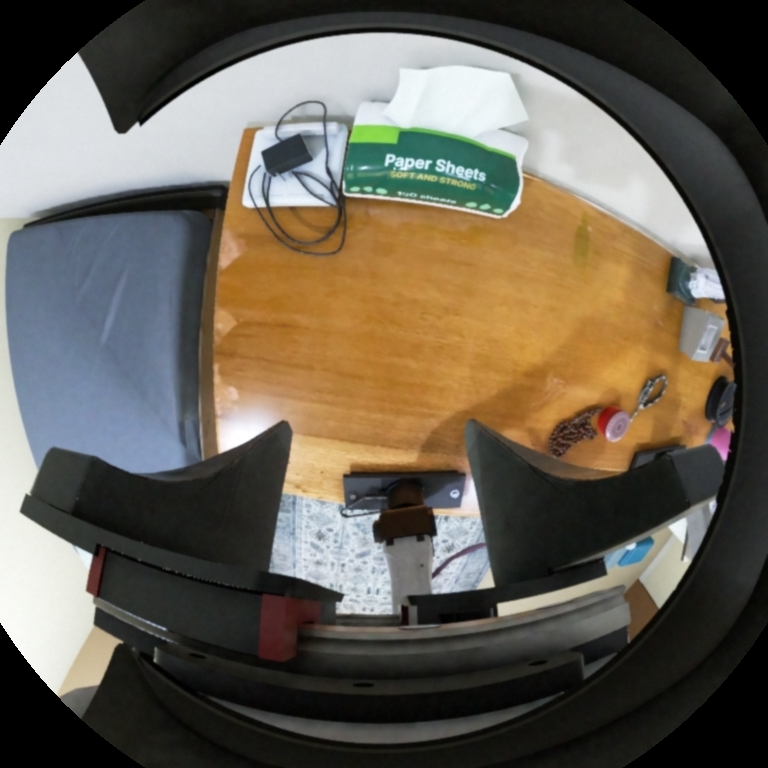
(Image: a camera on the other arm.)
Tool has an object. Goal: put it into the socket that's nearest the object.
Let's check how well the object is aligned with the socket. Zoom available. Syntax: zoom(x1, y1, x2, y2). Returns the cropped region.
zoom(660, 280, 760, 380)
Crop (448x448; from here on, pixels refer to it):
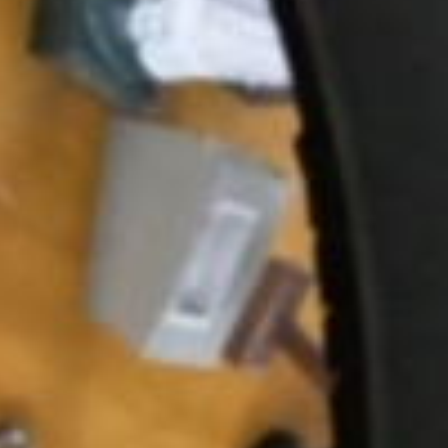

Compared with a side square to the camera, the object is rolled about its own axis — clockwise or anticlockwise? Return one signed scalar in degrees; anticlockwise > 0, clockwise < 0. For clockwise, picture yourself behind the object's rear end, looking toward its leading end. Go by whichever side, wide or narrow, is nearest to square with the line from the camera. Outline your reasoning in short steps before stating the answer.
Across its leading end, its midline runs from [232, 353] to [283, 257]
Square to the camera, that would run from [227, 351] to [288, 260]
So it's rolled about 16° anticlockwise
=> 16

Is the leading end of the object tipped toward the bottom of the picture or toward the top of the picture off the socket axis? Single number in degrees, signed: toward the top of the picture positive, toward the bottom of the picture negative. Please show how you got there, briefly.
Leading end at [258, 306]
50 mm back along its center line: [325, 376]
If it were straight, that would be at [325, 371]
The difference has a component of 3.9 px toward the bottom of the picture
At about 2.16 px/mm, that's 3.9 / 2.16 = 1.8 mm
Its rear end leans asin(1.8 / 50) = 2° that way, so its leading end points toward the top of the picture
=> 2

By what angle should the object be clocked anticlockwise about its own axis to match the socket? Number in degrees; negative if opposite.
-1
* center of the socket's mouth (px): [213, 266]
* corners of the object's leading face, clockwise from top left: [268, 255], [296, 259], [247, 353], [218, 352]
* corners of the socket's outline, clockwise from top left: [219, 209], [253, 218], [207, 320], [172, 314]
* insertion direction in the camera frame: [0.03, -0.62, 0.79]
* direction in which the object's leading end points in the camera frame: [-0.03, -0.66, 0.75]

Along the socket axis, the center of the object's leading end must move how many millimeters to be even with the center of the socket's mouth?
Can't tell exactly from this far: probably 0 to 56 mm. A closer look would settle it.
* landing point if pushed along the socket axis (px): [224, 274]
